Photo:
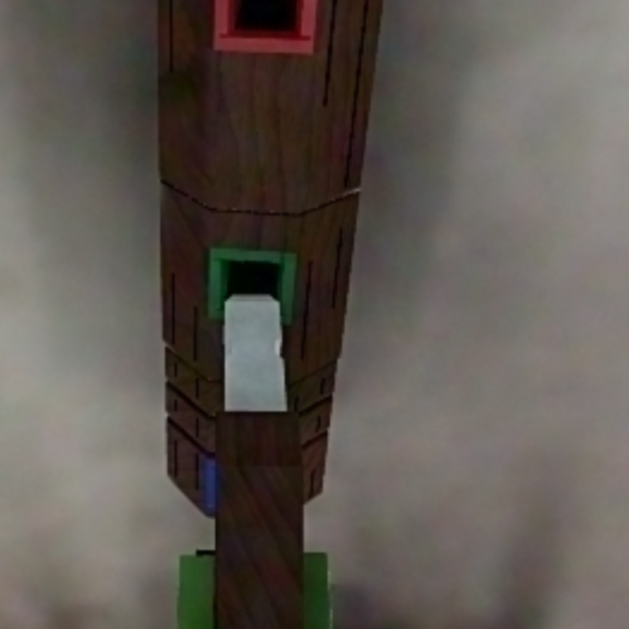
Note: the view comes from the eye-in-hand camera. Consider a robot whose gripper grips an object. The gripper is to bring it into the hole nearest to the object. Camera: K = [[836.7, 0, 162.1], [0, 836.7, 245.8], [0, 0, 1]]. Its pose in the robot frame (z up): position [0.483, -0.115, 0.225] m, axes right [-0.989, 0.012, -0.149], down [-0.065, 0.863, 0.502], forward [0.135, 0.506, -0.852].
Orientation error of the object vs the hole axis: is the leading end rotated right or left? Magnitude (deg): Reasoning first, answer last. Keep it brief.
Leading end at [250, 307]
50 mm back along its center line: [258, 509]
If it were straight, that would be at [234, 465]
The difference has a component of 29.8 px right
At about 5.52 px/mm, that's 29.8 / 5.52 = 5.4 mm
Its rear end leans asin(5.4 / 50) = 6° that way, so its leading end points left
=> 6 degrees left

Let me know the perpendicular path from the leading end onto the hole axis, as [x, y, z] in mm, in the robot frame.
[0.6, 4.6, 0.0]

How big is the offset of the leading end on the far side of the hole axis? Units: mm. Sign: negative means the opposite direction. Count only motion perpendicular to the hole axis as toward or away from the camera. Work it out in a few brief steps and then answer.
Leading end at [250, 307], hole at [251, 286]
Gap along the axis ≈ 15.6 mm
Pushed straight in, it lands at [254, 271]
Its miss has a component of 15.9 px closer to the camera
Scale that way ≈ 3.42 px/mm
Offset = 15.9 / 3.42 = 4.6 mm
=> -4.6

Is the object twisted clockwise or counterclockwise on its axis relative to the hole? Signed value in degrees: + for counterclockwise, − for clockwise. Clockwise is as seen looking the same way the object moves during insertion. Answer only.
1

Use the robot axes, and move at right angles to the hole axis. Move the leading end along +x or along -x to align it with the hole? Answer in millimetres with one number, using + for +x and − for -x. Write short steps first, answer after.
Move right ≈ -0.4 mm, along [-1.00, 0.05, 0.00]
Move farther from the camera ≈ 4.6 mm, along [0.05, 1.00, 0.00]
x: -0.4 × -1.0 + 4.6 × 0.05 = 0.6 mm
=> 0.6

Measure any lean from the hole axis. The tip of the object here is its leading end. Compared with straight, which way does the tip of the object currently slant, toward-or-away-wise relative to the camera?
Toward the camera

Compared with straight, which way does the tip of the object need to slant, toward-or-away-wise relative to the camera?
Away from the camera

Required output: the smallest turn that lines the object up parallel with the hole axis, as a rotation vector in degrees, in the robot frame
[15, 6, 0]

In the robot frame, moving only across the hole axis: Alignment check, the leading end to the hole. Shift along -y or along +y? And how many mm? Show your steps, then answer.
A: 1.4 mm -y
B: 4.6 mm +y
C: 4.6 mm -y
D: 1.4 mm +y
Move right ≈ -0.4 mm, along [-1.00, 0.05, 0.00]
Move farther from the camera ≈ 4.6 mm, along [0.05, 1.00, 0.00]
y: -0.4 × 0.05 + 4.6 × 1.0 = 4.6 mm
=> B
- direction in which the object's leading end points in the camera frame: [0.05, -0.71, 0.71]
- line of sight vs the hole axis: 33 degrees
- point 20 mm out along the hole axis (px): [245, 334]
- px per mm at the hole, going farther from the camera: 3.4
